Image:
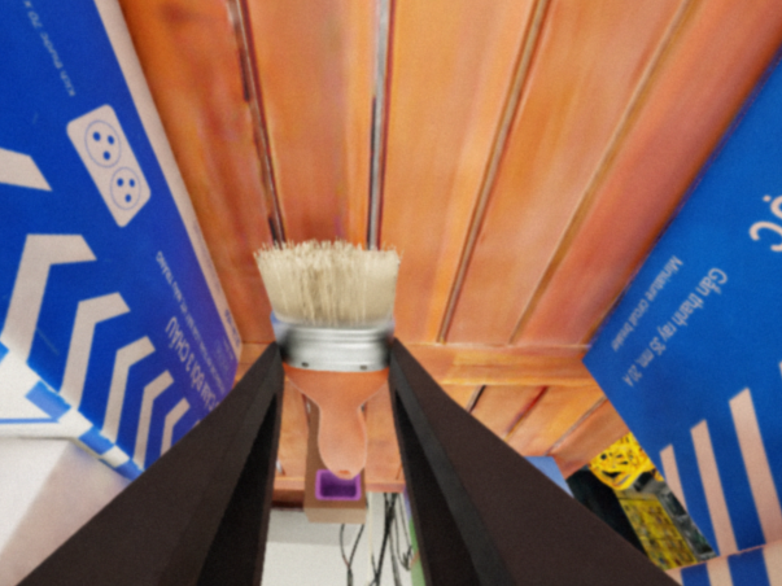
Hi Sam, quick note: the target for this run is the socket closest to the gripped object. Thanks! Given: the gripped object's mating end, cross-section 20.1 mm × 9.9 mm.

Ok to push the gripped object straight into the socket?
Not yet. Roll the gripped object 3° counterclockwise, as seen from its rear end. Shift the gripped object 5.2 mm left. Then guide it straight in.
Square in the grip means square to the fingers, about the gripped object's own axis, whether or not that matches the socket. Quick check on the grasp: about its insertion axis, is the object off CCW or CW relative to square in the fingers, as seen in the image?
CW
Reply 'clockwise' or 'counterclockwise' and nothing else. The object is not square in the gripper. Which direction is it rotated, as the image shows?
clockwise
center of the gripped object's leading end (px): (345, 471)
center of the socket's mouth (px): (338, 484)
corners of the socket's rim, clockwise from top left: (320, 472), (355, 473), (356, 497), (319, 496)
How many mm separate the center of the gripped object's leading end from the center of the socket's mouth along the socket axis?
Unclear from nearly end-on: roughly 12 to 37 mm. A side view would help.
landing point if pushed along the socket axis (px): (346, 483)
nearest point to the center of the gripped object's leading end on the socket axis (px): (336, 471)
